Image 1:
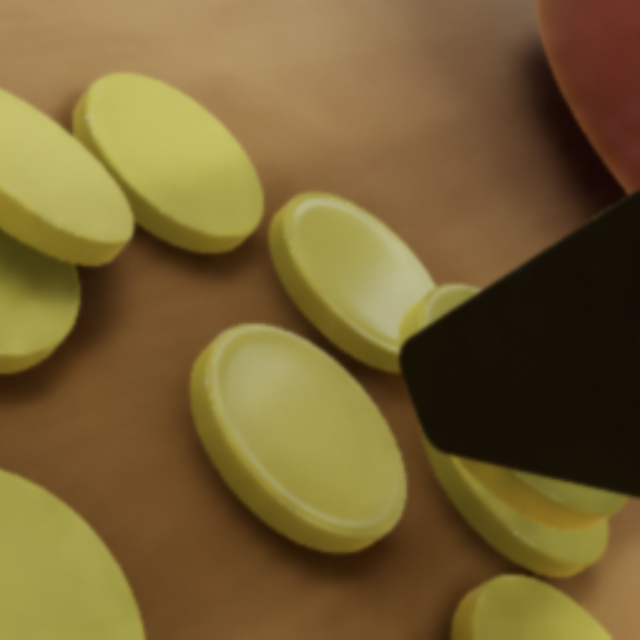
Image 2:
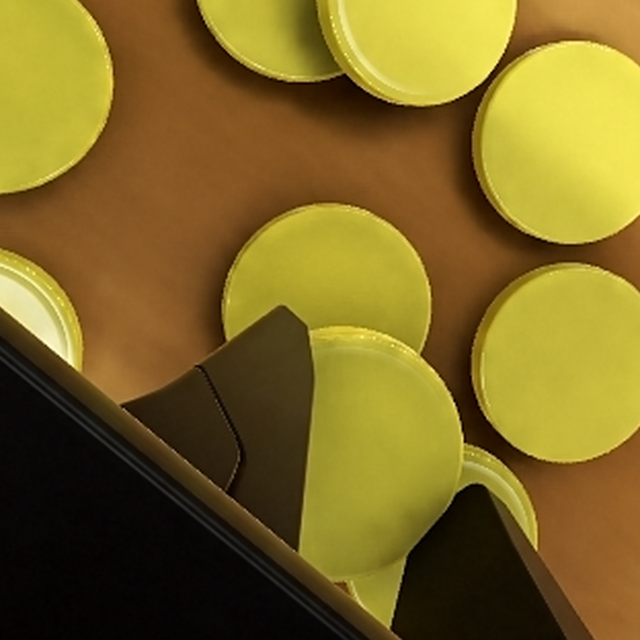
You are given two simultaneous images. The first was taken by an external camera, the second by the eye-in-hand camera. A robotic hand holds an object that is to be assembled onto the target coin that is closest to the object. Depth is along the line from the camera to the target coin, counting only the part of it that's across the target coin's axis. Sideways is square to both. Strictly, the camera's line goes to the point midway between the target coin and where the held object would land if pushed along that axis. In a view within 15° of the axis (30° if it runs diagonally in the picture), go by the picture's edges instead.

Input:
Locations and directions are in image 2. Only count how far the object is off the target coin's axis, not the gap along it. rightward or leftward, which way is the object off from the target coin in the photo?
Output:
leftward

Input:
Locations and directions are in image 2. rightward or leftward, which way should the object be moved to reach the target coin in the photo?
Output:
rightward

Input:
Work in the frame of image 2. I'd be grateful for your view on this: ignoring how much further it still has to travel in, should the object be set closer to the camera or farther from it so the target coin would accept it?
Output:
closer

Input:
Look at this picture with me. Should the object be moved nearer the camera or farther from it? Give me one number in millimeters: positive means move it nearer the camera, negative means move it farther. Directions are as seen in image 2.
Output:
+9.2 mm
